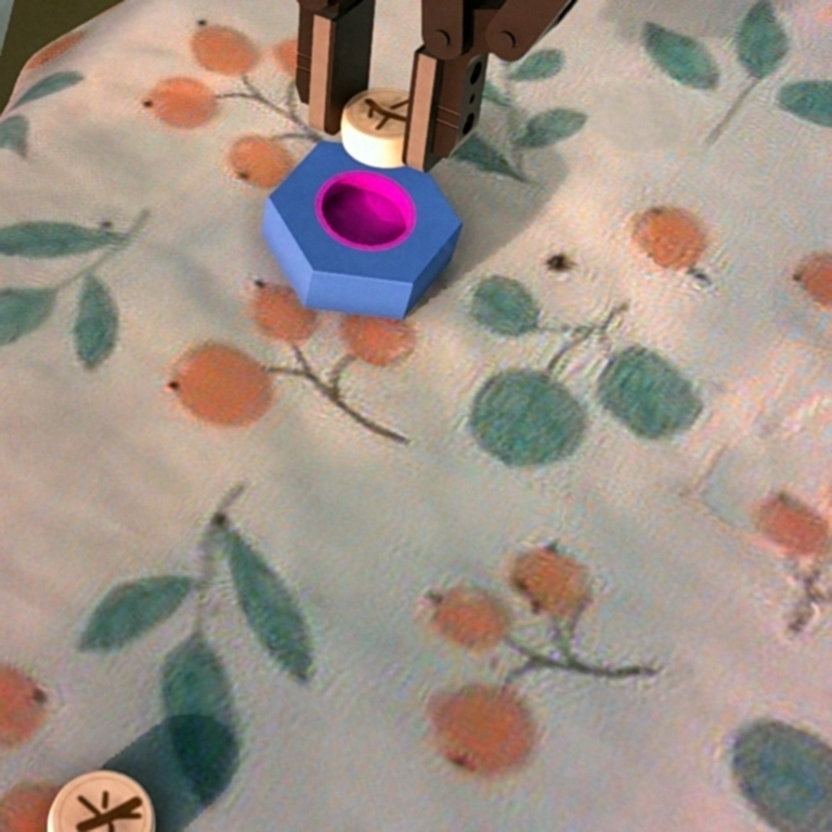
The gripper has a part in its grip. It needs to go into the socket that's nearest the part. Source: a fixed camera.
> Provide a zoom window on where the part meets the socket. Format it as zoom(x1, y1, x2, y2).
zoom(250, 60, 470, 280)
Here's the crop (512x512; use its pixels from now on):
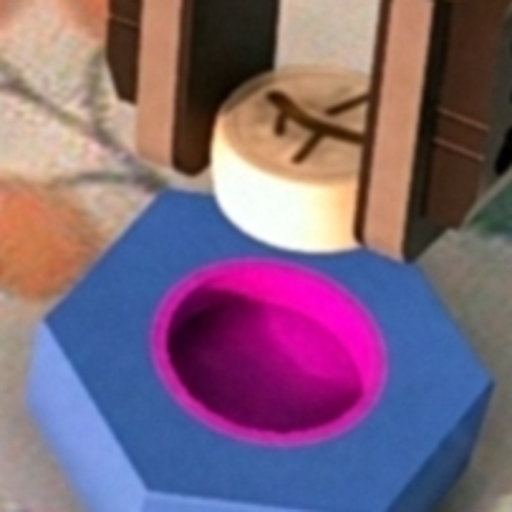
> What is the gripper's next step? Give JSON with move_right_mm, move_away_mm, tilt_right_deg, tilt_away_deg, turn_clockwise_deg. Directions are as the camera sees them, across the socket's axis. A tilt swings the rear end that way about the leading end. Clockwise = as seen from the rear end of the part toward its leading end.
{"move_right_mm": -0.7, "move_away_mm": -3.5, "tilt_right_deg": 9, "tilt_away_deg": -9, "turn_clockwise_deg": 0}
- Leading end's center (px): (315, 191)
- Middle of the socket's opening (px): (269, 350)
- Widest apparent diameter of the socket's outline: 208 px
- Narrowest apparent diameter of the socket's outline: 158 px
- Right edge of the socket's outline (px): (370, 376)
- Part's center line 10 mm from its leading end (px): (318, 124)
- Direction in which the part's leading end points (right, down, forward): [-0.05, 0.68, 0.73]
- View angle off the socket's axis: 41 degrees
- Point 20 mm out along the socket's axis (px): (295, 247)
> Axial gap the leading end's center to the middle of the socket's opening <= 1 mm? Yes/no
No
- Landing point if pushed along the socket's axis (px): (280, 331)
